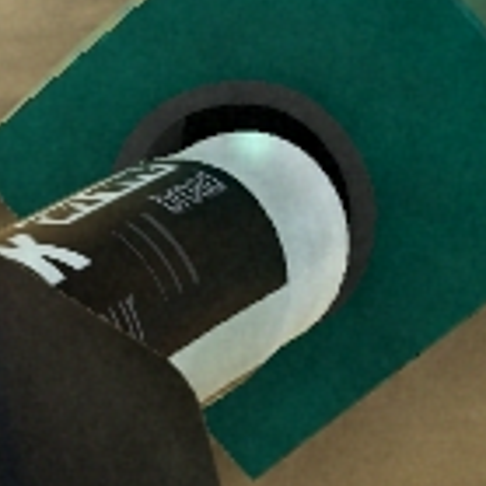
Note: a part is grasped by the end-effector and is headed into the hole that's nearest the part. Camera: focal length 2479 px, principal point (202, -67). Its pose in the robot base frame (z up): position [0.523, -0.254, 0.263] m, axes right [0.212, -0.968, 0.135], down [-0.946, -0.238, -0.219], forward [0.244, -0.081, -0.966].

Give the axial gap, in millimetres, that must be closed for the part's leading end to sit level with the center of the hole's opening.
9.8 mm
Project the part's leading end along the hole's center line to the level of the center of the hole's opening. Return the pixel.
(268, 196)
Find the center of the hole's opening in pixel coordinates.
(236, 210)
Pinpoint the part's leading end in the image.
(243, 236)
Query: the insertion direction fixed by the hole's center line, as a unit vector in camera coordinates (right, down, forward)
[0.24, -0.24, 0.94]
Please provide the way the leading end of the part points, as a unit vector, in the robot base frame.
[0.37, -0.38, -0.85]
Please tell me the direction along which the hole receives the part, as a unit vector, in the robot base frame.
[0.50, -0.25, -0.83]
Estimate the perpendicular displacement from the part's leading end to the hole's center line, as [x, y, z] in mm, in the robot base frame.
[-1.6, 2.3, -1.6]
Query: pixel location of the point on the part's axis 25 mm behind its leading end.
(137, 300)
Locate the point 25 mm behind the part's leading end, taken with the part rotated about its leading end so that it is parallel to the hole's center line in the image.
(168, 356)
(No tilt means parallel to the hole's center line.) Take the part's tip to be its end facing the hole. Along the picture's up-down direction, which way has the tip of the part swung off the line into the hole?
Downward
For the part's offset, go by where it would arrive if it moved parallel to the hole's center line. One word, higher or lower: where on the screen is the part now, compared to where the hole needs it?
higher
